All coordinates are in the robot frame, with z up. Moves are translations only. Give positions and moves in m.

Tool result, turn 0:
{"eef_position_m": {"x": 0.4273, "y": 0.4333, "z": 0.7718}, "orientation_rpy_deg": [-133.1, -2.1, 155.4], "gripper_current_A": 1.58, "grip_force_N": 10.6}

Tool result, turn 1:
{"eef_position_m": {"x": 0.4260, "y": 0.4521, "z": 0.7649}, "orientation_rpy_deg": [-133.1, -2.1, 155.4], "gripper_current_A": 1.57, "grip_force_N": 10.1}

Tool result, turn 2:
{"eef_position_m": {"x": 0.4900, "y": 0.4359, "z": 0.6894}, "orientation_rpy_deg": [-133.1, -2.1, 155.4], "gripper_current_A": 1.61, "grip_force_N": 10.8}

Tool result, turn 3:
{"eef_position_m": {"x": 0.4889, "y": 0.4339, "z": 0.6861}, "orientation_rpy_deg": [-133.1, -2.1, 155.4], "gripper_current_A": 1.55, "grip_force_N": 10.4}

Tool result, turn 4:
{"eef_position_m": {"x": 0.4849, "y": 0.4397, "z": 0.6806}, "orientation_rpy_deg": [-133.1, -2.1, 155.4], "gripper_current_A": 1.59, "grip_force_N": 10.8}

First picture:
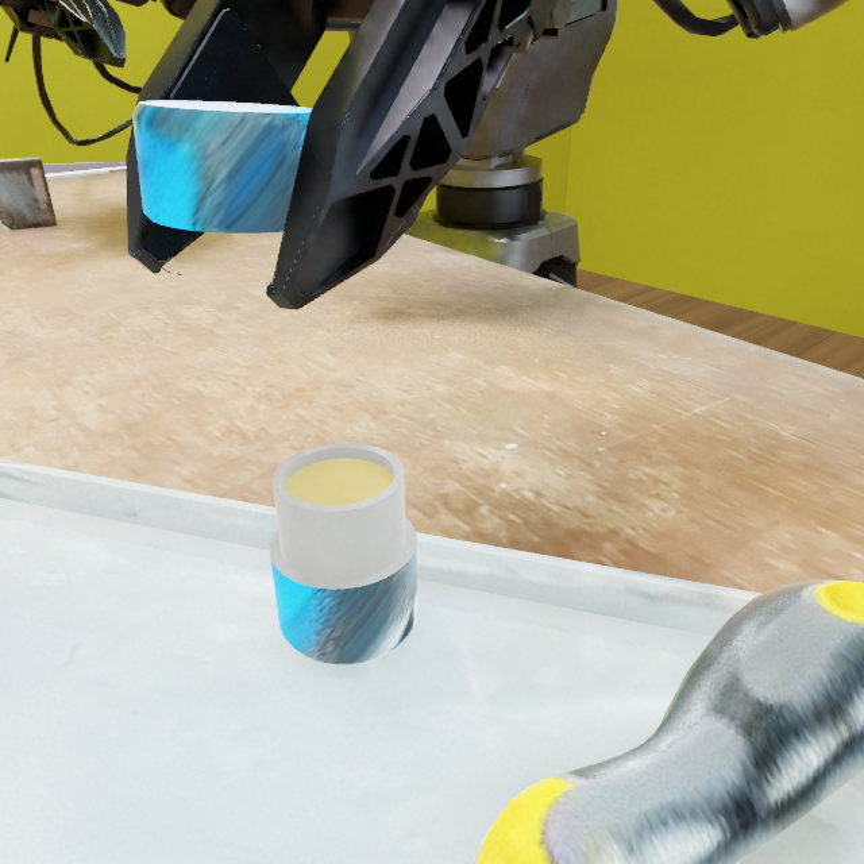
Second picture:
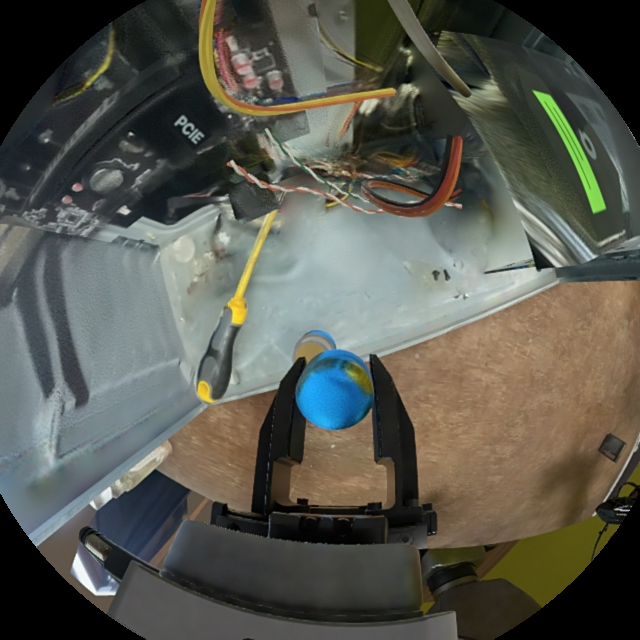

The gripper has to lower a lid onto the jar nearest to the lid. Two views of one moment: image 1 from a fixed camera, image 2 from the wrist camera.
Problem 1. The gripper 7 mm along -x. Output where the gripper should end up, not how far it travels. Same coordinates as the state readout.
{"x": 0.4779, "y": 0.4397, "z": 0.6806}
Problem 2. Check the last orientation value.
[-133.1, -2.1, 155.4]
